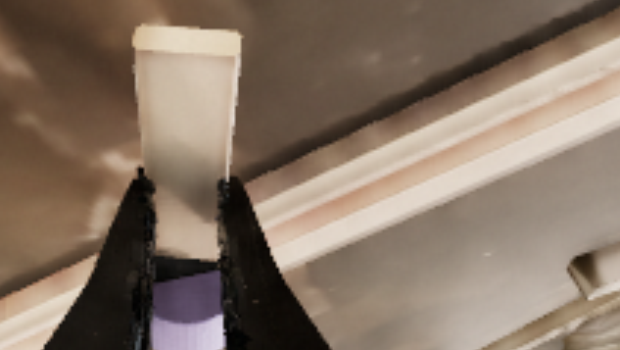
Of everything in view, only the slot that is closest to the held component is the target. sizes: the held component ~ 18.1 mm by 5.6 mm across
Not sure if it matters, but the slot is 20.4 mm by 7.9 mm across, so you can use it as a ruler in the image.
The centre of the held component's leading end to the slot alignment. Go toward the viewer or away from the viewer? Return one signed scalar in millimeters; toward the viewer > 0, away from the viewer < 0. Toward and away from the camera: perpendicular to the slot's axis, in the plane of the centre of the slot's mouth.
0
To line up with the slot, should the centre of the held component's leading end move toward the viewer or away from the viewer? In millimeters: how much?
0 mm
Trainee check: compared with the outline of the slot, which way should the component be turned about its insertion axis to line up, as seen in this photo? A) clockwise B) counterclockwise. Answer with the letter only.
B
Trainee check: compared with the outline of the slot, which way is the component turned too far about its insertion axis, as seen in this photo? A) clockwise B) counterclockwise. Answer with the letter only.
A
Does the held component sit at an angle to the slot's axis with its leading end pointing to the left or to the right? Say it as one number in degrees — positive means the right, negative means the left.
0
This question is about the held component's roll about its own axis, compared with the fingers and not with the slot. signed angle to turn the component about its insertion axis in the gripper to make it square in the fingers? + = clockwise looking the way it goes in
-6°
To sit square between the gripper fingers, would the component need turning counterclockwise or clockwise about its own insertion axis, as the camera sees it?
Counterclockwise
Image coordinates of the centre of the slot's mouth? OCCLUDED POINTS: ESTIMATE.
[187, 261]
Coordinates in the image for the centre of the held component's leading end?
[186, 247]
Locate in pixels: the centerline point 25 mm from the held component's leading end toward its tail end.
[186, 202]
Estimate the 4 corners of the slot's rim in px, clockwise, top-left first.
[149, 255], [220, 240], [227, 267], [153, 282]
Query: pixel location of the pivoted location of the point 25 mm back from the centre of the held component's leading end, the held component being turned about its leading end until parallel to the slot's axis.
[186, 201]
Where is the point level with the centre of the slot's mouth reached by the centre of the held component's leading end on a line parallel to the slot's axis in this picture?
[186, 260]
